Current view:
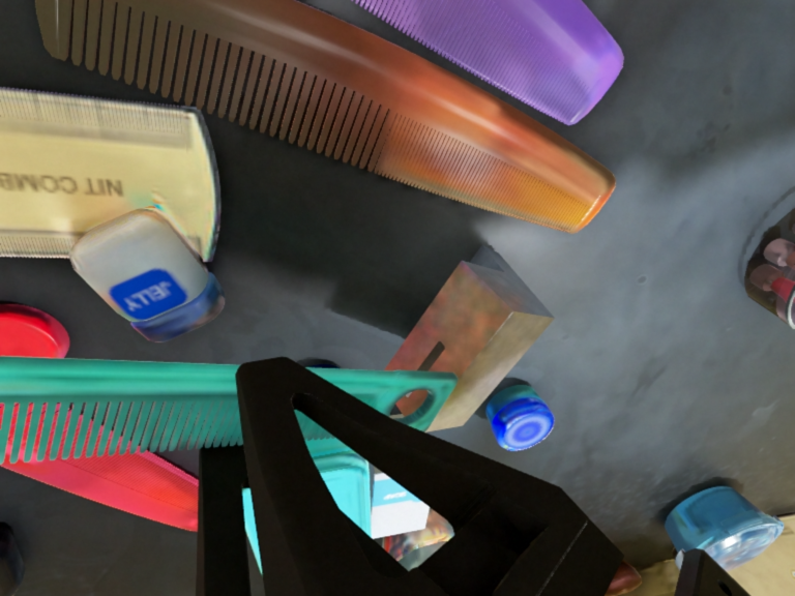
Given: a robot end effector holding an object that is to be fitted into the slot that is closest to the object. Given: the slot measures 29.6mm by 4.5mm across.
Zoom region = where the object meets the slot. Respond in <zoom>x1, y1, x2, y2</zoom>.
<zoom>90, 116, 570, 596</zoom>
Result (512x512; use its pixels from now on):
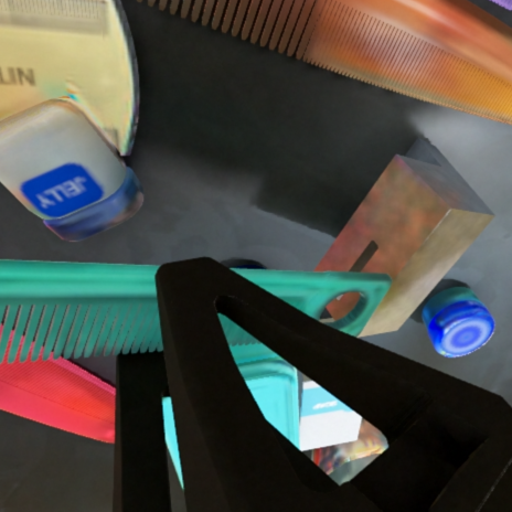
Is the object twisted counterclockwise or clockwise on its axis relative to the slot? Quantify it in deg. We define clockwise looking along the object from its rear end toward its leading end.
counterclockwise, 5 degrees
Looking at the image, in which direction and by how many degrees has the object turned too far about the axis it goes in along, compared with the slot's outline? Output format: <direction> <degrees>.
counterclockwise 5
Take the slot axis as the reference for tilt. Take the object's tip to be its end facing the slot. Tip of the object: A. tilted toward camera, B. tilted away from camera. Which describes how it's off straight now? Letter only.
A
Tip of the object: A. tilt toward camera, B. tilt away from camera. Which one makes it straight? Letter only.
B
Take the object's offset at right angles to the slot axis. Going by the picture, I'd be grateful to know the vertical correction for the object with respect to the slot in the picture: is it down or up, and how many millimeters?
Up, 13.4 mm
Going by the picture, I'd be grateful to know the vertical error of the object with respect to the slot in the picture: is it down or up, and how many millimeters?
Down, 13.4 mm
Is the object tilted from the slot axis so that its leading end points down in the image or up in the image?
down
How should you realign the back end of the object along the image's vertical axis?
Tilt it down
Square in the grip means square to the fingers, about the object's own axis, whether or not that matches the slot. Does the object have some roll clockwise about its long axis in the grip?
no
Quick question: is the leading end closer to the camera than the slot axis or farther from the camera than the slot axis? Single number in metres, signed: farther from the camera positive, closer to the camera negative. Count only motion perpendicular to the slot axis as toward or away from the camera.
-0.0160
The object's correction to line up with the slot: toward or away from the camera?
Away
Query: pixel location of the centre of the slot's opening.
x=354, y=270
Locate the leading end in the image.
x=374, y=306
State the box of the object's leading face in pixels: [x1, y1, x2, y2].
[354, 274, 394, 337]
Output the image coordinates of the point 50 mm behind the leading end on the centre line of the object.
x=248, y=310
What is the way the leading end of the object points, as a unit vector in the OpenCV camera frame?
[0.77, 0.13, 0.63]
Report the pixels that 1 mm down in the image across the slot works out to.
2.6
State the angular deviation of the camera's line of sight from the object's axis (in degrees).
45 degrees
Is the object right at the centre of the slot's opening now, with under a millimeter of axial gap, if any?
no
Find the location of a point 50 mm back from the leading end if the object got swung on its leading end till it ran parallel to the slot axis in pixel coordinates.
x=260, y=319
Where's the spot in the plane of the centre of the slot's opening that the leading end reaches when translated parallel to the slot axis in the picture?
x=391, y=304
